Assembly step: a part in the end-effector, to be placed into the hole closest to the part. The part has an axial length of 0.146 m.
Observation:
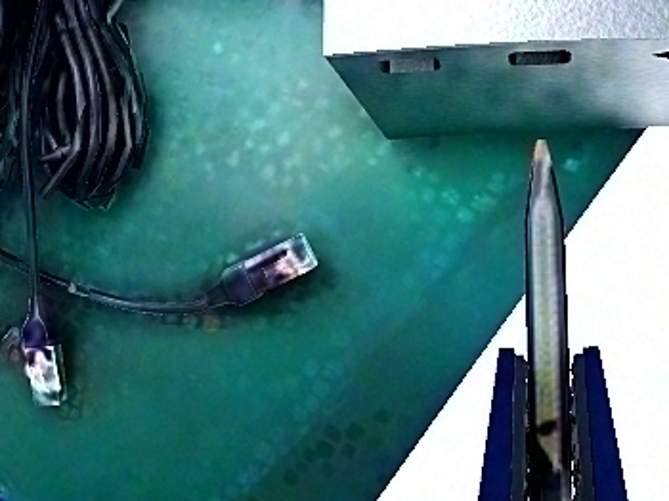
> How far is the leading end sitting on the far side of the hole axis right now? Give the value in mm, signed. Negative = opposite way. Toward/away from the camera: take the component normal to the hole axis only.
-1.7
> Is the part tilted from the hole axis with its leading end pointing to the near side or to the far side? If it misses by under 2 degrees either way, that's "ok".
ok
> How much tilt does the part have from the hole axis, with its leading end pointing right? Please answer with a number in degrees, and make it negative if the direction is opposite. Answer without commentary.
0
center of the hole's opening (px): (539, 58)
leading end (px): (541, 140)
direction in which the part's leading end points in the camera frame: [-0.03, -1.00, 0.02]
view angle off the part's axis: 76 degrees
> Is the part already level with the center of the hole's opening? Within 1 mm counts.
no
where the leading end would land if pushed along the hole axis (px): (537, 55)
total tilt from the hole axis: 0 degrees
